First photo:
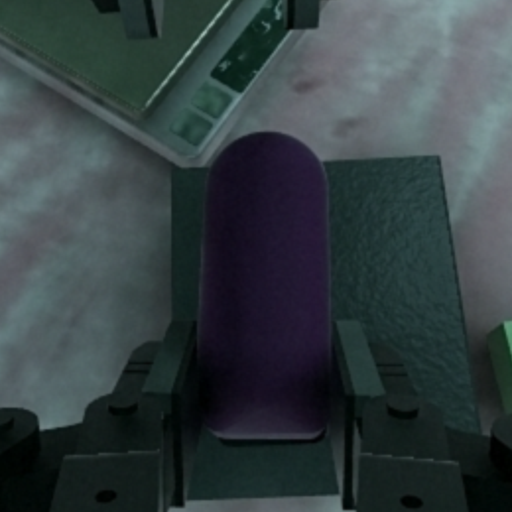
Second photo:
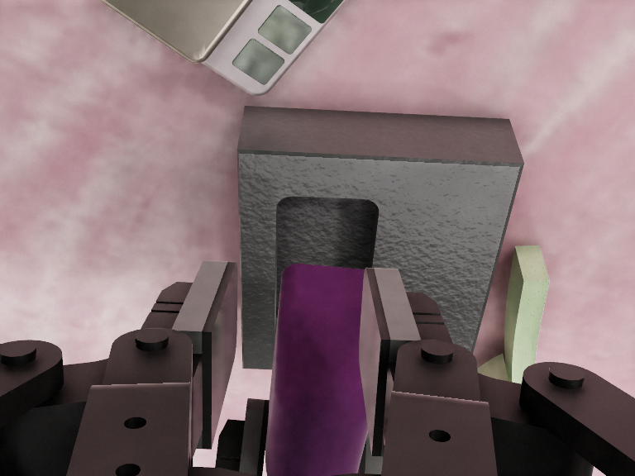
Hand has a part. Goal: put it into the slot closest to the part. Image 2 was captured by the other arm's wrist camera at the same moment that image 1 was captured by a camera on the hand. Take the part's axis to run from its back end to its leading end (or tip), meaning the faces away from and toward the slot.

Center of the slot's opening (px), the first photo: [266, 320]
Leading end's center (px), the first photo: [266, 303]
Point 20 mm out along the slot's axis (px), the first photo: [266, 302]
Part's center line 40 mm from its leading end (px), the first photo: [264, 248]
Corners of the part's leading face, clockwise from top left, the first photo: [214, 183], [320, 183], [326, 440], [205, 438]
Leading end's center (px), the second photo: [321, 344]
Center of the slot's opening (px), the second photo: [322, 280]
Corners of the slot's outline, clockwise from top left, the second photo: [276, 195], [380, 200], [361, 351], [274, 347]
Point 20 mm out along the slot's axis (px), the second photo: [322, 325]
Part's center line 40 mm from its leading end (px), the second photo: [317, 459]
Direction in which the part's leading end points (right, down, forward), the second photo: [0.03, -0.64, 0.77]
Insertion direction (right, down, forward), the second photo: [0.02, -0.65, 0.76]
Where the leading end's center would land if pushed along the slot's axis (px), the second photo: [322, 284]
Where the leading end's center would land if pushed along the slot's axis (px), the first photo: [266, 326]
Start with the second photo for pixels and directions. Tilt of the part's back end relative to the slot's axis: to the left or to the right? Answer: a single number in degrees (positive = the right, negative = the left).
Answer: -1
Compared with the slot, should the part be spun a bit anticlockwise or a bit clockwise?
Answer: anticlockwise
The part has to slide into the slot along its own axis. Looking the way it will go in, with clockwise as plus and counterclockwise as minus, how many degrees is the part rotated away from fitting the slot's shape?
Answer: +3°
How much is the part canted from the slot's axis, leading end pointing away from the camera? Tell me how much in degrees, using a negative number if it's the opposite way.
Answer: 0
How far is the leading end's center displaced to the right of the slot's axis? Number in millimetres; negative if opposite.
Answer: -0.2
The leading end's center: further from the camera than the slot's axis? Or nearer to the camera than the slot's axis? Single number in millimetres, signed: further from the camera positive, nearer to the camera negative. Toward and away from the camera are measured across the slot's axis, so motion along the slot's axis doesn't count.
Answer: 1.8
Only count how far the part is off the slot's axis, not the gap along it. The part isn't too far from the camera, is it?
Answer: Yes, it is.
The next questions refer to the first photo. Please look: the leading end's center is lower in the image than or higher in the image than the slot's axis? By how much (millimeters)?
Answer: Lower, 1.8 mm
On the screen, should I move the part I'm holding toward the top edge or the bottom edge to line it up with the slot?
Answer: top
